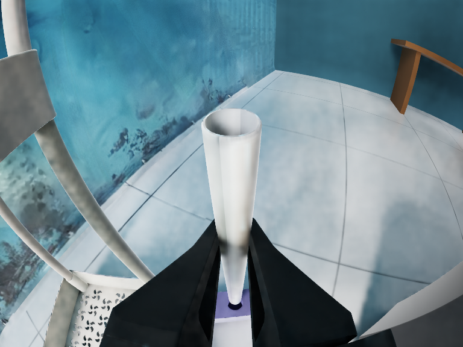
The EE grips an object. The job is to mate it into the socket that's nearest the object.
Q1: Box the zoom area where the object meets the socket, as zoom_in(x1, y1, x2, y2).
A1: zoom_in(200, 230, 300, 330)
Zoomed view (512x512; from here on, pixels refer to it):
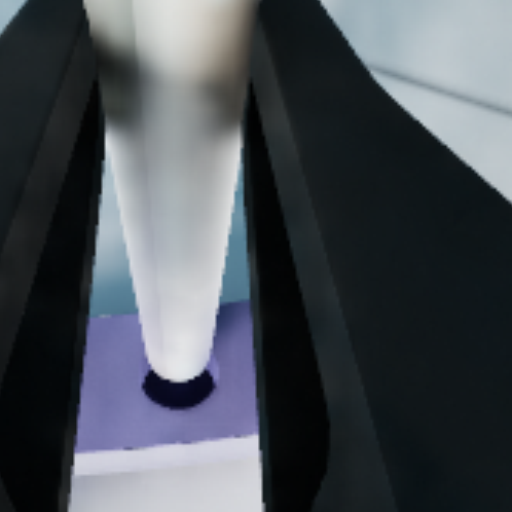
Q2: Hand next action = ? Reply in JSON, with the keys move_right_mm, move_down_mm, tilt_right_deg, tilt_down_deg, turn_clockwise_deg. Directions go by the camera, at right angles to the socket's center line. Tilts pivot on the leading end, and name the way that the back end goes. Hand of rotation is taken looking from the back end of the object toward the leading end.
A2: {"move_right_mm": -0.2, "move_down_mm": 5.4, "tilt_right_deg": 0, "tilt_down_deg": -4, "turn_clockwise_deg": 0}
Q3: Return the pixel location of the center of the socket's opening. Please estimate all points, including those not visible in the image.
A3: (178, 372)
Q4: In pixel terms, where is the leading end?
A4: (178, 352)
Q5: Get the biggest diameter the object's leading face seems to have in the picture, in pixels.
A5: 63 px
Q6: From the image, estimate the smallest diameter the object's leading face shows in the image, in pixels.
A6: 58 px
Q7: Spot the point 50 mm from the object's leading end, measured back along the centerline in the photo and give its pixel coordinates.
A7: (178, 314)
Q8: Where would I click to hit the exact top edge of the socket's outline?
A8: (177, 336)
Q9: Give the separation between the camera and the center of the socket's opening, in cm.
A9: 27.6 cm
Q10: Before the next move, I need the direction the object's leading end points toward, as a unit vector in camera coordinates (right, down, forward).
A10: [0.02, 0.70, 0.71]
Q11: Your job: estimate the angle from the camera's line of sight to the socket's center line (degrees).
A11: 12.3 degrees
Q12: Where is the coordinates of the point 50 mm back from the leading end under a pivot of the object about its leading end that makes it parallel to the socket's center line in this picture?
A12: (177, 299)
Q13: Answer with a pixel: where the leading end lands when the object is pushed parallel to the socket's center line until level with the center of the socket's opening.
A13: (178, 352)
